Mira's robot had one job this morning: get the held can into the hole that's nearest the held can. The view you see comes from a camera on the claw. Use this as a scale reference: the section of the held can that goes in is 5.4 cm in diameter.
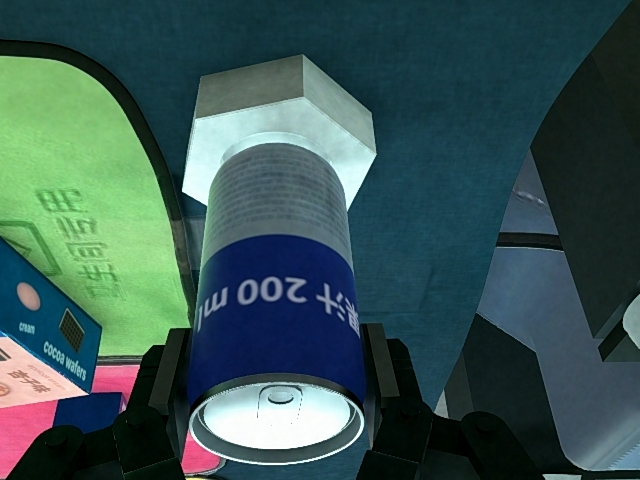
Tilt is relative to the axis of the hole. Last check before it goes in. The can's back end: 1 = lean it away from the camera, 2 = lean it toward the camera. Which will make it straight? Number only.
1
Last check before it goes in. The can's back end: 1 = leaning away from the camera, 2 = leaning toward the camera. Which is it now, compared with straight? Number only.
2
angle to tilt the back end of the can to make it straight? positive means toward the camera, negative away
-6°
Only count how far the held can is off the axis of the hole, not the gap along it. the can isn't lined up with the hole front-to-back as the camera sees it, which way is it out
forward, toward the camera
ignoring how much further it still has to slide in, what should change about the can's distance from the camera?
make it farther
